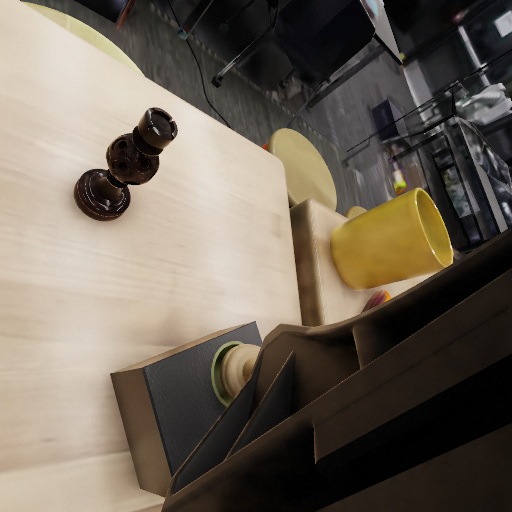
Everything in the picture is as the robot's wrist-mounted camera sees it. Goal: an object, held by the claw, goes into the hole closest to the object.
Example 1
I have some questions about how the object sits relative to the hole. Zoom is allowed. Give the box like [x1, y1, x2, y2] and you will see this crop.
[180, 310, 300, 430]
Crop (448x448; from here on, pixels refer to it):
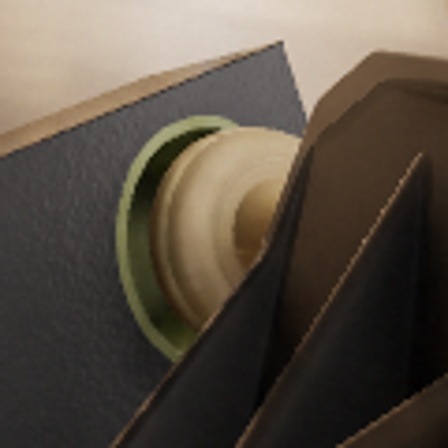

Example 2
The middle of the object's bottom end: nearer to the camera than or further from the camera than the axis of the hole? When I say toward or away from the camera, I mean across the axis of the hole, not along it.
Further

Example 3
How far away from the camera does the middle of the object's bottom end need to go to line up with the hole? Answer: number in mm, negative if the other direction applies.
-1.6

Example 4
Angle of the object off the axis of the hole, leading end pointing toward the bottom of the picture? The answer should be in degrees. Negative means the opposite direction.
-1

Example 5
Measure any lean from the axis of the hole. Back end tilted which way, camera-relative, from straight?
Toward the camera.

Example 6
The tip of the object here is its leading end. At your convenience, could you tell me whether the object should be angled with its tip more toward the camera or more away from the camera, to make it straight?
Toward
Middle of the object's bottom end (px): (240, 236)
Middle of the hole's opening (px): (213, 240)
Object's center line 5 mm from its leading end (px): (255, 235)
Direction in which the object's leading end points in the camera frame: [-0.46, 0.32, 0.83]
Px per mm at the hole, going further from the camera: 5.1
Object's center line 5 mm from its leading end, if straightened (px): (263, 233)
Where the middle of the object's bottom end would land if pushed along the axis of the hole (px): (221, 238)
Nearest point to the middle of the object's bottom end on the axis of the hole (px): (232, 238)
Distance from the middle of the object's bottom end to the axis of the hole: 1.6 mm
